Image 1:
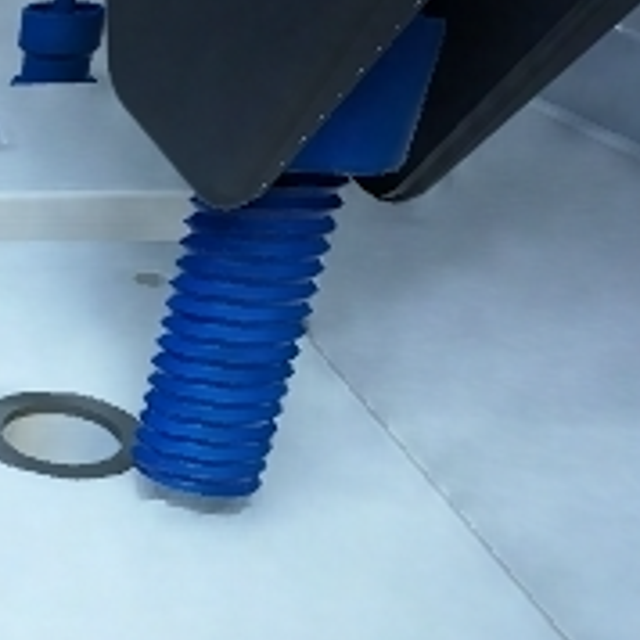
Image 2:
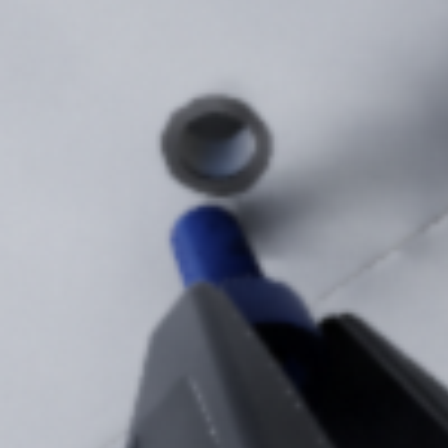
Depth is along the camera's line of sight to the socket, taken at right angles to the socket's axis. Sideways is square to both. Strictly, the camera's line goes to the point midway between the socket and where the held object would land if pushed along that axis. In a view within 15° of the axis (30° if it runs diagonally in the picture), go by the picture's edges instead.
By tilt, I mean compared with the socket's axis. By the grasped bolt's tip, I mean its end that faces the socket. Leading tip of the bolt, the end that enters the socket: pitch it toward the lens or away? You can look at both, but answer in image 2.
Toward the lens
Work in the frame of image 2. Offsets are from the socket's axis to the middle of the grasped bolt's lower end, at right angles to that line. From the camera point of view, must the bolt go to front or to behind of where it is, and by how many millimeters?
To front, 10.4 mm
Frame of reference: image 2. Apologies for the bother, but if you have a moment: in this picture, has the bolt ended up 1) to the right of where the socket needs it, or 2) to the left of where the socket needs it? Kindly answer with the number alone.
2
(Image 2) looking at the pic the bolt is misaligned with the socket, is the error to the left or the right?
to the left
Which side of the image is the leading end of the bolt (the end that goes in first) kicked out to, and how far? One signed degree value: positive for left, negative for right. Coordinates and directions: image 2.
12°
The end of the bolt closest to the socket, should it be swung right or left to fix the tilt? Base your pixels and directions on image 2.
It should be swung right.
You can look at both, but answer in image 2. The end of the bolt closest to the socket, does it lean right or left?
It leans left.
